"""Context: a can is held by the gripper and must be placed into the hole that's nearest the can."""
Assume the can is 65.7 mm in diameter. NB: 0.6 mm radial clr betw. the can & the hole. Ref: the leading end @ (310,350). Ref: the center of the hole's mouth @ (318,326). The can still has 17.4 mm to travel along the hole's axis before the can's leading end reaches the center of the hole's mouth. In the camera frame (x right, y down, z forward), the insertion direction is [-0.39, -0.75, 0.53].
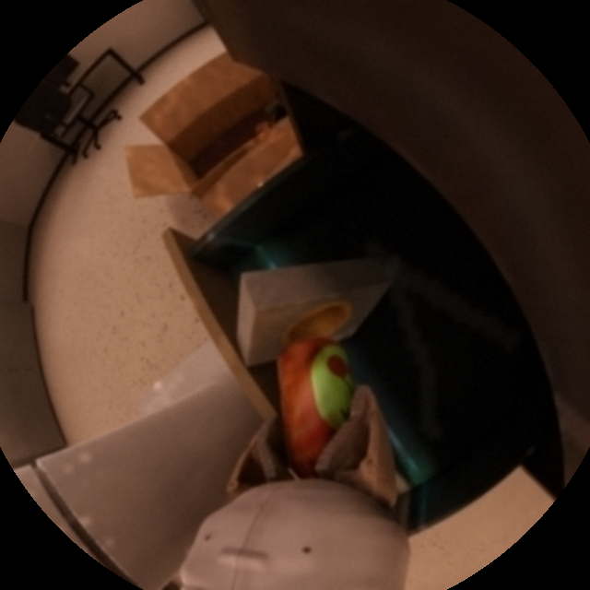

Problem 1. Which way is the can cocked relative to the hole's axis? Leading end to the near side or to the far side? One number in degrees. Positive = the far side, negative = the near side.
15
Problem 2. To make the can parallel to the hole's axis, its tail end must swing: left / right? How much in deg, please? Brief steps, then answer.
Leading end at (310,350)
50 mm back along its center line: (319,397)
If it were straight, that would be at (332,395)
The difference has a component of 12.3 px left
At about 1.12 px/mm, that's 12.3 / 1.12 = 11.0 mm
Its tail end leans asin(11.0 / 50) = 13° that way, so its leading end points right
=> 13 degrees right
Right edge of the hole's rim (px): (347,311)
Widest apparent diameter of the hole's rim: 67 px
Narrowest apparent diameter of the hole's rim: 26 px
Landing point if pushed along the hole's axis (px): (302,335)
